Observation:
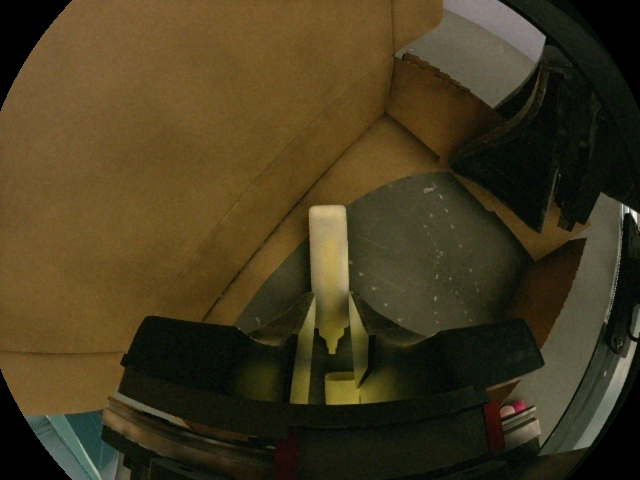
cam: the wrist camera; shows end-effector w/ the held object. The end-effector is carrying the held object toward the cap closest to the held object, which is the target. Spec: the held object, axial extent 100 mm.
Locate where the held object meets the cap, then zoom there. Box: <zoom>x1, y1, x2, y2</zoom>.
<zoom>280, 310, 390, 420</zoom>
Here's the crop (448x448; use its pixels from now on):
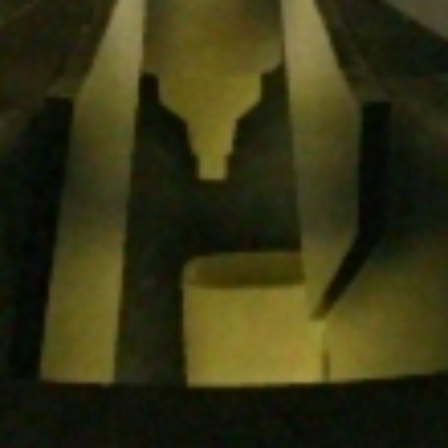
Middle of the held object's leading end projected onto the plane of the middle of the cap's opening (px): (214, 256)
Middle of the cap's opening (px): (253, 269)
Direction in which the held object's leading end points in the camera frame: [0.04, 1.00, 0.06]
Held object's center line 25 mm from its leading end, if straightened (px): (207, 37)

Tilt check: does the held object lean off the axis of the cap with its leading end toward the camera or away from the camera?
Away
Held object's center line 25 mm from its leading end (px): (208, 46)

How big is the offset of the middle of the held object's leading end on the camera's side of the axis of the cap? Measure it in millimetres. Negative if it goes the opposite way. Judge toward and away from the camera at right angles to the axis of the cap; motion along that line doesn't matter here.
-6.3

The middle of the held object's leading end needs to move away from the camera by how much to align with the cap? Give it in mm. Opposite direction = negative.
-6.3
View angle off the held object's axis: 59°
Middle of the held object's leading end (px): (212, 177)
